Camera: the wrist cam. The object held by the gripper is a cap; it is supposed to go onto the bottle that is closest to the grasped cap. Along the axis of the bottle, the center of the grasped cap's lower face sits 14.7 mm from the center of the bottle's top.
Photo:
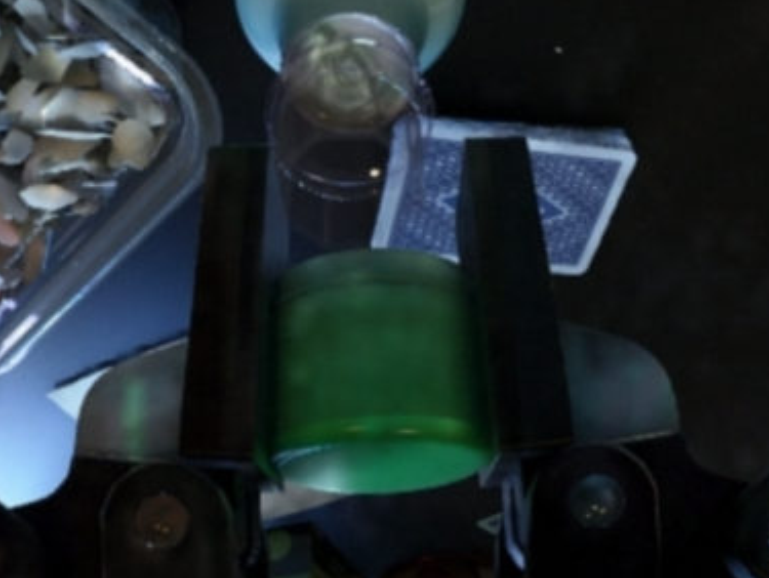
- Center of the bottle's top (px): [350, 193]
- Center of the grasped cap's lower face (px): [373, 302]
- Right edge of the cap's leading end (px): [482, 297]
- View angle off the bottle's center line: 37°
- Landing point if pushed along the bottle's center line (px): [371, 224]
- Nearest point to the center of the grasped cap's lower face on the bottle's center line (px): [350, 271]
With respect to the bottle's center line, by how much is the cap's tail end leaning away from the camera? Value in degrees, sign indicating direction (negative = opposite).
+17
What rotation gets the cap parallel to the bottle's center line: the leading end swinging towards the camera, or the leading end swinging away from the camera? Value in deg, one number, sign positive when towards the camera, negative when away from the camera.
-17
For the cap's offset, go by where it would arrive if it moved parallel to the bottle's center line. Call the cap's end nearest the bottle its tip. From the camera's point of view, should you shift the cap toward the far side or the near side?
The near side
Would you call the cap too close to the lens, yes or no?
No
